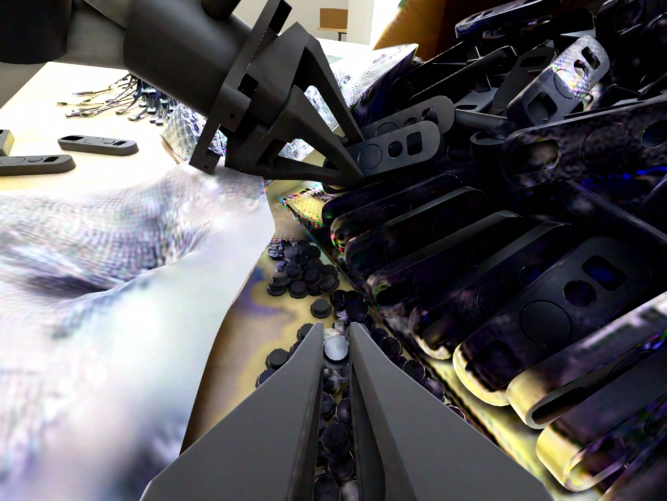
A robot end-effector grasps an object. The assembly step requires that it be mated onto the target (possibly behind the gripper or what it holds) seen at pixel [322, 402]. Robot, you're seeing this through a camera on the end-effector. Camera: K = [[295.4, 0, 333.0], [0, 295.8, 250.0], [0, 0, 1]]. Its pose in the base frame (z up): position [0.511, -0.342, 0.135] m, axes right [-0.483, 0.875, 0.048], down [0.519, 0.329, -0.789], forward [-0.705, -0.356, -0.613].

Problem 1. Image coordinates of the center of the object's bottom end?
(335, 353)
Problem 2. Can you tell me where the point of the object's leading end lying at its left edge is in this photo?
(319, 351)
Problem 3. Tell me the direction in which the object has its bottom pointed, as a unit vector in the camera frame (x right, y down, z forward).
[-0.03, 0.63, 0.77]
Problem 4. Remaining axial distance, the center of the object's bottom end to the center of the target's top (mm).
25.2 mm
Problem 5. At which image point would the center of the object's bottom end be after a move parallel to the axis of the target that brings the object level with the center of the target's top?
(332, 385)
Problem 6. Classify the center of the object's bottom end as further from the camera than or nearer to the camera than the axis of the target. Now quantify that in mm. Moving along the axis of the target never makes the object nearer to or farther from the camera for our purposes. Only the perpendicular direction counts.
Further, 7.7 mm
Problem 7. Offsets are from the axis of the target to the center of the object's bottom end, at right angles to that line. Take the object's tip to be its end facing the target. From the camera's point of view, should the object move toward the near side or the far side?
Toward the near side.
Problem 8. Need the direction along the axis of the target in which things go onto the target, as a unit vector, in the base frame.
[0.00, 0.00, -1.00]
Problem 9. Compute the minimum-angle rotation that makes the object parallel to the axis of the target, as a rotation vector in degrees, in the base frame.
[6, -11, 0]
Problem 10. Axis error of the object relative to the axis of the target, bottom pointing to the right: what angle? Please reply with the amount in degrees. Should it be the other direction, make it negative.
0
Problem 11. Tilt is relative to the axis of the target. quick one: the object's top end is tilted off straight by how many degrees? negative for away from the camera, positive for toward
+13°
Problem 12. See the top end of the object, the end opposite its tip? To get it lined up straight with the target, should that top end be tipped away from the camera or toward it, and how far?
Away from the camera, 13 degrees.
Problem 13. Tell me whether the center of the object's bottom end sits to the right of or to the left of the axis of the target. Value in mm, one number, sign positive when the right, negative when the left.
4.0
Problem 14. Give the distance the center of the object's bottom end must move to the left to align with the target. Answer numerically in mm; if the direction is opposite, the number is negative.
4.0
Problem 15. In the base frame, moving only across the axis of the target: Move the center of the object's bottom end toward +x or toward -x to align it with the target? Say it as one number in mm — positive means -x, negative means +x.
-8.7
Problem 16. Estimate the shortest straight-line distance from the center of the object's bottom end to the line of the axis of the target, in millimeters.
8.7 mm
